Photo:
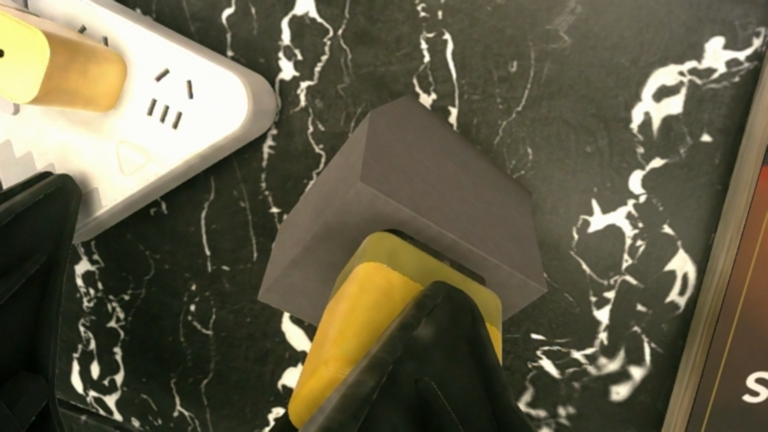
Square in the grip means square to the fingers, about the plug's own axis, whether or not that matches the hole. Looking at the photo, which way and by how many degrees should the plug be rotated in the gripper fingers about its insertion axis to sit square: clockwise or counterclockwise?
clockwise, 7.8°
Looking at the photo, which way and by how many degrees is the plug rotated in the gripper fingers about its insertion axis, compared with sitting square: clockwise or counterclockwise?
counterclockwise, 7.8°
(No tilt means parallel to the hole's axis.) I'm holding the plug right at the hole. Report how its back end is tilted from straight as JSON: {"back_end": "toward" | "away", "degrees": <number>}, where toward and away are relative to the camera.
{"back_end": "toward", "degrees": 7.4}
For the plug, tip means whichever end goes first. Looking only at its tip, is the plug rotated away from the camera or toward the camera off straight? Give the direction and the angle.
Away from the camera, 7.4°
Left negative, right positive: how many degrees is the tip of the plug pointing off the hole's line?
6.7°
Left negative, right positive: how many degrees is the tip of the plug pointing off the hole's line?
6.7°
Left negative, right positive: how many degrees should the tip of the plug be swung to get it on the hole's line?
-6.7°
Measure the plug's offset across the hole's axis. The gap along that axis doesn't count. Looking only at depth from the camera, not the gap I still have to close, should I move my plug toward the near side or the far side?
Toward the far side.
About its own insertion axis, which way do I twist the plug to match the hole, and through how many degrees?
Clockwise, through 6.2 degrees.
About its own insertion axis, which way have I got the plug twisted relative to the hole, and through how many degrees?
Counterclockwise, through 6.2 degrees.
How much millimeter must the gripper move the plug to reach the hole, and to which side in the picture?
2.7 mm to the left
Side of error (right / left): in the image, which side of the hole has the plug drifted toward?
Right
